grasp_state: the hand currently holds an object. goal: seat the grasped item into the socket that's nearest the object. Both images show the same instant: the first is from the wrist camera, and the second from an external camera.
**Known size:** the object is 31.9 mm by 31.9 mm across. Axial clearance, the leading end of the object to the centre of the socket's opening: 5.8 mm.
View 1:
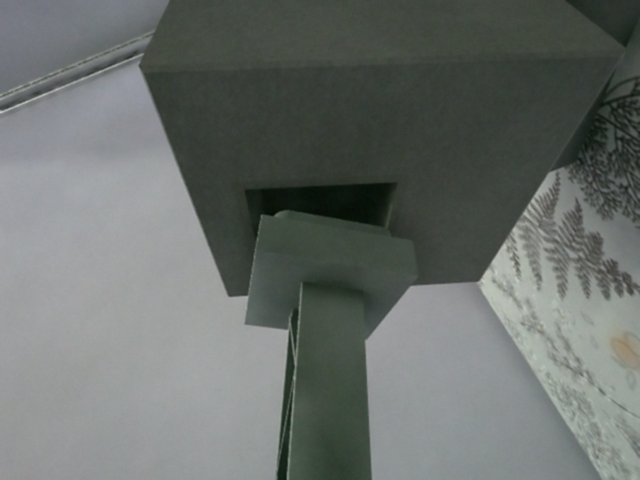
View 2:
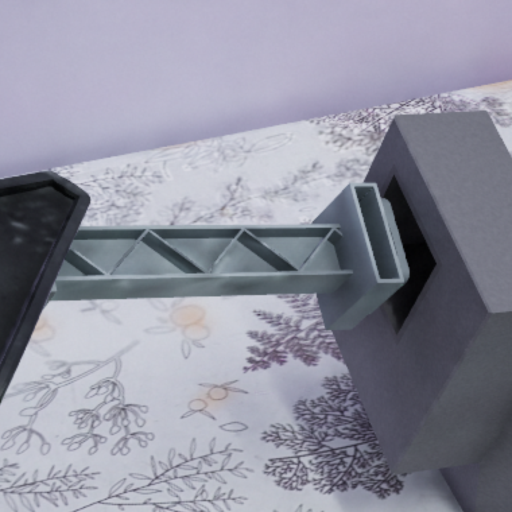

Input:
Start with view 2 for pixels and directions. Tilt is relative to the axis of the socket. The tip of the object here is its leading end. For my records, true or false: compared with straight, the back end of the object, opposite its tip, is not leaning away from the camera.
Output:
True
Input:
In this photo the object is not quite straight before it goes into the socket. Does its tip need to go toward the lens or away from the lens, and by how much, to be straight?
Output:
Toward the lens, 4.8°
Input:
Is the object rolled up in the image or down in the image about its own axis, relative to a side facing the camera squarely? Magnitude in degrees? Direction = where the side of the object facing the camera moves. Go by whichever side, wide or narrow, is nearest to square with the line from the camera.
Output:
26.3° up
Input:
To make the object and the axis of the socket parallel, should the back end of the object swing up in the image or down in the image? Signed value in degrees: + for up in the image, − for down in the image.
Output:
-3.4
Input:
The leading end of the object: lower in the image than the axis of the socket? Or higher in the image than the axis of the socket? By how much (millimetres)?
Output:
0 mm
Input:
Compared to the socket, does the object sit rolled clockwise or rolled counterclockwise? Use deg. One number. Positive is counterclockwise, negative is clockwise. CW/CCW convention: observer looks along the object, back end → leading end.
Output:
-12.9
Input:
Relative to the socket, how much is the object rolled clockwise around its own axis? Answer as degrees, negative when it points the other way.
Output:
12.9
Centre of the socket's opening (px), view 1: [321, 234]
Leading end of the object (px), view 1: [322, 253]
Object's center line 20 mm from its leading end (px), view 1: [320, 329]
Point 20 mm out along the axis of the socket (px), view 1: [328, 304]
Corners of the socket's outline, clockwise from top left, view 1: [244, 189], [397, 182], [378, 267], [262, 274]
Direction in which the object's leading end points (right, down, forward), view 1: [0.03, -0.78, 0.62]
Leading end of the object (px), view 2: [378, 256]
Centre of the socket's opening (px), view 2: [395, 255]
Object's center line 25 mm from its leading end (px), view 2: [304, 258]
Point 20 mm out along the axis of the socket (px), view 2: [334, 260]
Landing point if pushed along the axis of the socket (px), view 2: [395, 255]
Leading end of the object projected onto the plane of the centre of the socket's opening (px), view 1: [320, 234]
